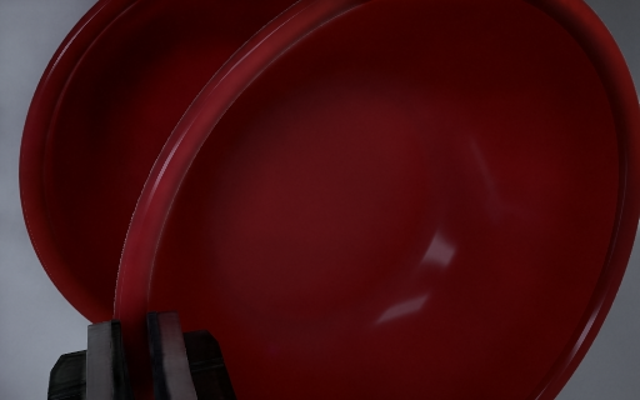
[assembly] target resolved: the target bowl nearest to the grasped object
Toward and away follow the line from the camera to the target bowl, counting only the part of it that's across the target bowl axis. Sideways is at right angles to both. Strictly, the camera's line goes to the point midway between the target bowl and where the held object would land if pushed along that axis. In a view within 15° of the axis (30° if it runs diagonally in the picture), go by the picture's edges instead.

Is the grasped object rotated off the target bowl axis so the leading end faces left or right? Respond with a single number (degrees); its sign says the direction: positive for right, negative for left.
-5

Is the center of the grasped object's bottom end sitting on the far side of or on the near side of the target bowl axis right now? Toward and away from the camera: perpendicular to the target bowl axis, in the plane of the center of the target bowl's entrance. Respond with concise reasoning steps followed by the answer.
Leading end at x=329, y=207, target bowl at x=263, y=176
Gap along the axis ≈ 30.2 mm
Pushed straight in, it lands at x=294, y=174
Its miss has a component of 20.3 px to the far side
Scale that way ≈ 2.3 px/mm
Offset = 20.3 / 2.3 = 8.8 mm
=> Far side

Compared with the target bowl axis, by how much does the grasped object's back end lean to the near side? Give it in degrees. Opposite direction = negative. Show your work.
If it were straight, the grasped object would be seen about 36° from end-on
It's seen about 36° from end-on
Its back end leans 36 - 36 = 0°
=> 0

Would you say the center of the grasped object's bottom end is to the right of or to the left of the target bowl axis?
Right
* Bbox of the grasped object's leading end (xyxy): [196, 70, 438, 329]
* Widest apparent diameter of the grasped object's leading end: 275 px
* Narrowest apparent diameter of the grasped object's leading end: 222 px
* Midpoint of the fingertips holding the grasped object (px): x=137, y=353
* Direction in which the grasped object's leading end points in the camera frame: [-0.47, -0.33, 0.82]
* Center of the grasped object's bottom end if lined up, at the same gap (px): x=295, y=210
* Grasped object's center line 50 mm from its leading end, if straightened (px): x=406, y=282
